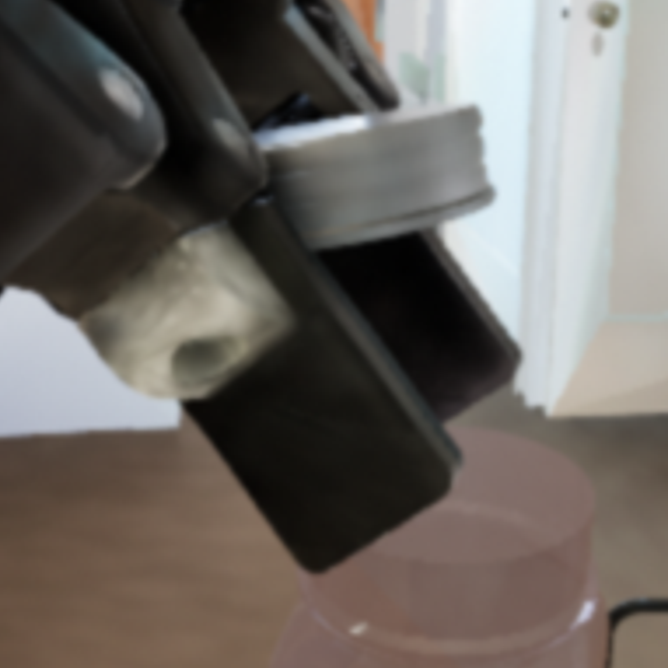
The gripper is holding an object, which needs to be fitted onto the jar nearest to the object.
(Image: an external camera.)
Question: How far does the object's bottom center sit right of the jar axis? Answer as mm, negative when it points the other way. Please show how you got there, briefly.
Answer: Bottom at (323, 223), jar at (448, 485)
Gap along the axis ≈ 32.8 mm
Pushed straight on, it lands at (330, 451)
Its miss has a component of 117.0 px left
Scale that way ≈ 7.41 px/mm
Offset = 117.0 / 7.41 = 15.8 mm
Final answer: -15.8

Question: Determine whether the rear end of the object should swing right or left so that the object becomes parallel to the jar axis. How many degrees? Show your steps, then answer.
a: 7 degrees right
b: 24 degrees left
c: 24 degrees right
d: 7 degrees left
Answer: Bottom at (323, 223)
10 mm back along its center line: (311, 144)
If it were straight, that would be at (321, 145)
The difference has a component of 10.5 px left
At about 7.96 px/mm, that's 10.5 / 7.96 = 1.3 mm
Its rear end leans asin(1.3 / 10) = 7° that way, so its bottom points right
Final answer: a

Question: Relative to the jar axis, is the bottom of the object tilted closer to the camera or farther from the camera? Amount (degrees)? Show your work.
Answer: If it were straight, the object would be seen about 75° from end-on
It's seen about 83° from end-on
Its rear end leans 83 - 75 = 8° farther from the camera, so its bottom points closer to the camera
Final answer: Closer, 8 degrees

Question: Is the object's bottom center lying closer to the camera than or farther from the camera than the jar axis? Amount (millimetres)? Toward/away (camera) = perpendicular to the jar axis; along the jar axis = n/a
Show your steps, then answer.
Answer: Bottom at (323, 223), jar at (448, 485)
Gap along the axis ≈ 32.8 mm
Pushed straight on, it lands at (330, 451)
Its miss has a component of 34.4 px farther from the camera
Scale that way ≈ 3.45 px/mm
Offset = 34.4 / 3.45 = 10.0 mm
Final answer: Farther, 10.0 mm

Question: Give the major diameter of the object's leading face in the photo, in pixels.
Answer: 345 px

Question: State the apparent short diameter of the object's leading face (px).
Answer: 44 px

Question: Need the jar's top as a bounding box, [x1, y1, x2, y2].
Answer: [305, 425, 595, 563]

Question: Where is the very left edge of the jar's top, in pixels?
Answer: (305, 486)

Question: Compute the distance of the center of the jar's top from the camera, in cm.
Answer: 14.8 cm

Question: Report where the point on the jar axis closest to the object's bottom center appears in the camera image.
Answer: (452, 243)
